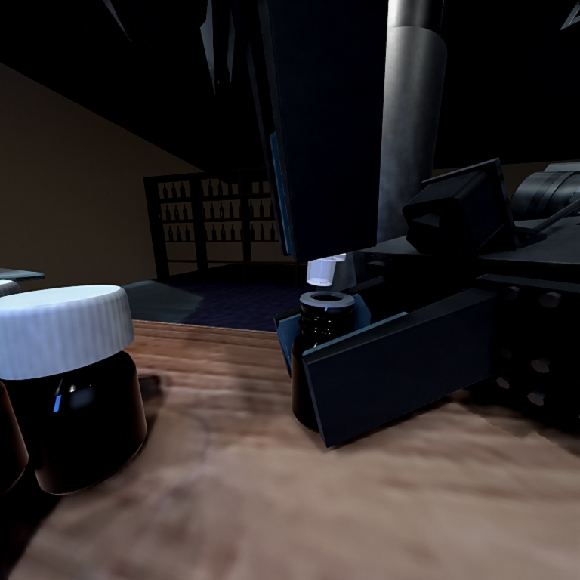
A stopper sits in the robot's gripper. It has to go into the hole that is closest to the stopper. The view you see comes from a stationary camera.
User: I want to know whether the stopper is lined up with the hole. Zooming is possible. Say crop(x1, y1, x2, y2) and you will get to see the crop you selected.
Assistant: crop(270, 220, 370, 320)
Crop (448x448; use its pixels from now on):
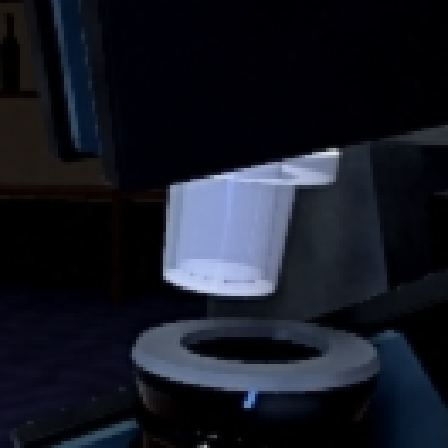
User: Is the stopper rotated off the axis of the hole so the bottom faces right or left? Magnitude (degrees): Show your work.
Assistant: Bottom at (219,281)
10 mm back along its center line: (234,169)
If it were straight, that would be at (222,167)
The difference has a component of 12.3 px right
At about 11.83 px/mm, that's 12.3 / 11.83 = 1.0 mm
Its top leans asin(1.0 / 10) = 6° that way, so its bottom points left
So: left, 6°
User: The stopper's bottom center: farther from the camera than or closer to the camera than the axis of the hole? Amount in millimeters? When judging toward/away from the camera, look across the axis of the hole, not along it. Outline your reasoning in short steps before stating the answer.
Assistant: Bottom at (219,281), hole at (254,344)
Gap along the axis ≈ 3.1 mm
Pushed straight in, it lands at (218,316)
Its miss has a component of 26.3 px farther from the camera
Scale that way ≈ 2.74 px/mm
Offset = 26.3 / 2.74 = 9.6 mm
So: farther, 9.6 mm
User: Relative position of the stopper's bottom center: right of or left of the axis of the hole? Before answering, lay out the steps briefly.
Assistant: Bottom at (219,281), hole at (254,344)
Gap along the axis ≈ 3.1 mm
Pushed straight in, it lands at (218,316)
Its miss has a component of 36.6 px left
Scale that way ≈ 12.11 px/mm
Offset = 36.6 / 12.11 = 3.0 mm
So: left
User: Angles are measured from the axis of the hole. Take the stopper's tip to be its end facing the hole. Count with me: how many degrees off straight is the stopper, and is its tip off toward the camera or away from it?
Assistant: 3 degrees, away from the camera.
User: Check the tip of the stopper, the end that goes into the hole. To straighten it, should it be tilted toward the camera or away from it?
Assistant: Toward the camera
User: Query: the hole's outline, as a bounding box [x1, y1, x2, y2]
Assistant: [184, 328, 326, 362]
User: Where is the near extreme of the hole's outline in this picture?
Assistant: (255,362)
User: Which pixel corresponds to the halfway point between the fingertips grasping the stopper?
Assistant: (249,127)
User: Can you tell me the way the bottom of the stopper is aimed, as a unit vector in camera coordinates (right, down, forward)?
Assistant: [-0.09, 0.96, 0.28]
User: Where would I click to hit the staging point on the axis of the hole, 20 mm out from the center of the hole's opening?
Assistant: (263,83)
